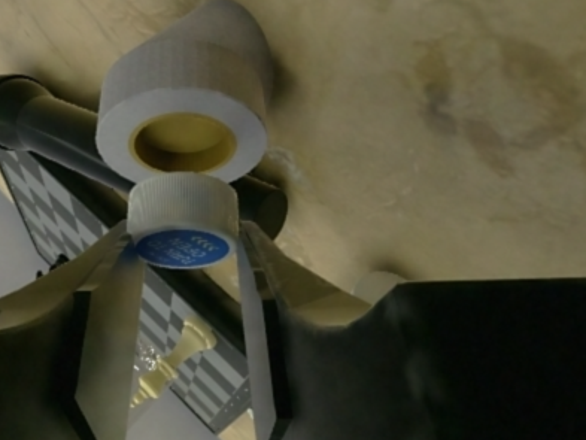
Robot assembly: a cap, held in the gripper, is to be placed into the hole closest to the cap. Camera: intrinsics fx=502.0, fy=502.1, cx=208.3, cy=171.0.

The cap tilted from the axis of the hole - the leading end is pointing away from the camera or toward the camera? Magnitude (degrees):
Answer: toward, 2°

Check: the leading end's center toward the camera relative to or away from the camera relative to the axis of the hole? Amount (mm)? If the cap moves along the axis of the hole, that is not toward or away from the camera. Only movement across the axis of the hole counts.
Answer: toward, 9.0 mm

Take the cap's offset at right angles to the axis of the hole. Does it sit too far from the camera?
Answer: No.

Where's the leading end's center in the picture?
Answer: (183, 199)

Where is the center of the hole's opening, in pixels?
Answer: (182, 147)

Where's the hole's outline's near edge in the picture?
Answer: (182, 116)

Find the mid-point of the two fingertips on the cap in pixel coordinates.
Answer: (185, 215)

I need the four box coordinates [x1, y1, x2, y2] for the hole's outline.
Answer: [133, 116, 230, 174]

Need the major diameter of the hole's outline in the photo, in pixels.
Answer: 97 px

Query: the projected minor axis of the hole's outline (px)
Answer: 58 px

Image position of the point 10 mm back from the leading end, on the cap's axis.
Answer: (183, 231)

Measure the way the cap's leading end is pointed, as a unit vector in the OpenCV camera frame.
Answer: [-0.01, -0.85, 0.53]

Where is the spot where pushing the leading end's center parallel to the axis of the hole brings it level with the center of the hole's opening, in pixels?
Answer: (183, 130)

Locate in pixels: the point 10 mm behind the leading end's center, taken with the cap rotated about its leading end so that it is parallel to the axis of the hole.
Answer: (183, 231)
